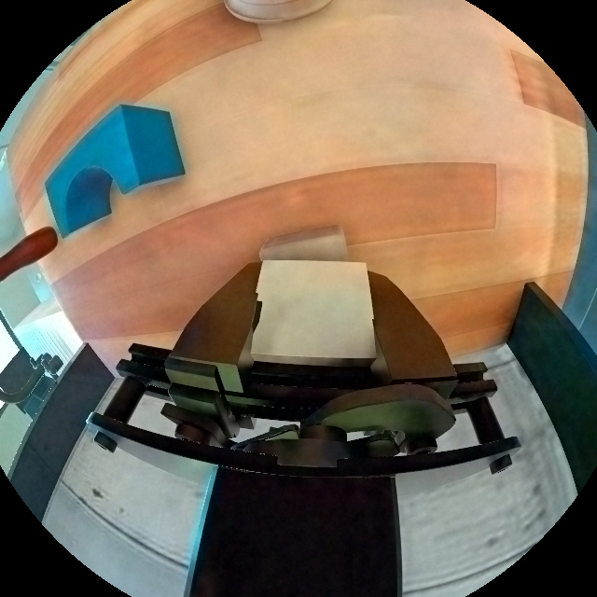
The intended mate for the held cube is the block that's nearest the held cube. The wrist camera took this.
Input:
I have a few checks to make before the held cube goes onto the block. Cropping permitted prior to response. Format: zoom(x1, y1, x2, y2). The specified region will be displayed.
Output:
zoom(200, 180, 400, 380)
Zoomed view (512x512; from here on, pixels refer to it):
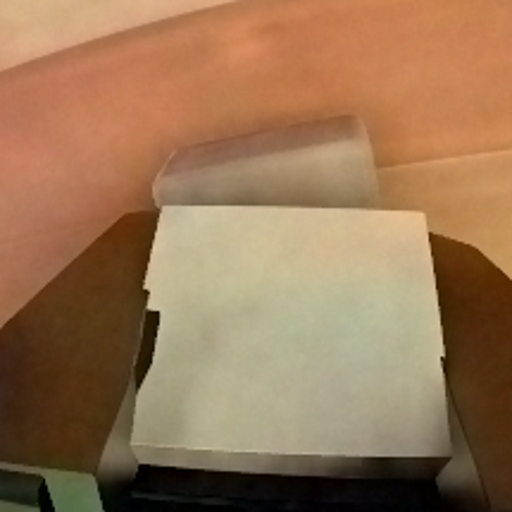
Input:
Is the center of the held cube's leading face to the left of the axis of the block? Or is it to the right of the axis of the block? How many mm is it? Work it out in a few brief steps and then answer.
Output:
Leading end at x=292, y=285, block at x=279, y=256
Gap along the axis ≈ 7.3 mm
Pushed straight on, it lands at x=293, y=258
Its miss has a component of 14.7 px right
Scale that way ≈ 7.19 px/mm
Offset = 14.7 / 7.19 = 2.0 mm
Final answer: 2.0 mm right
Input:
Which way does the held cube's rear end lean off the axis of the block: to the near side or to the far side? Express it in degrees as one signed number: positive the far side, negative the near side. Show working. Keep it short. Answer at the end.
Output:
Leading end at x=292, y=285
20 mm back along its center line: x=286, y=429
If it were straight, that would be at x=286, y=387
The difference has a component of 50.4 px to the far side
At about 6.94 px/mm, that's 50.4 / 6.94 = 7.3 mm
Its rear end leans asin(7.3 / 20) = 21° that way, so its leading end points to the near side
Final answer: 21
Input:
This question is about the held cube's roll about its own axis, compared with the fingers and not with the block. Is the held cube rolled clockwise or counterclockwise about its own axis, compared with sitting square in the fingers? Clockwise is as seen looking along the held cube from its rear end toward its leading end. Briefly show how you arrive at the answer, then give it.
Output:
Across its leading end, its midline runs from x=179, y=282 to x=405, y=289
Square in the fingers, that would run from x=178, y=280 to x=405, y=291
So it's rolled about 2° counterclockwise
Final answer: Counterclockwise
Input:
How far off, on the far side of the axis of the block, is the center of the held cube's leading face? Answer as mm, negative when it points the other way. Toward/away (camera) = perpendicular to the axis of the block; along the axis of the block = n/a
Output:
0.1
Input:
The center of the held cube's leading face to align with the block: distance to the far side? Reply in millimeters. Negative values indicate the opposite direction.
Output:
-0.1
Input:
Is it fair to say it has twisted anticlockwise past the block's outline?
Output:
No
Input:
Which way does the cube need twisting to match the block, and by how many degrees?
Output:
Counterclockwise, 13°
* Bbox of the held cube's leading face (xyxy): [161, 204, 424, 348]
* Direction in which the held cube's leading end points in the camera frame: [0.07, -0.81, 0.58]
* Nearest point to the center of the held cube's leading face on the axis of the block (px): x=276, y=283
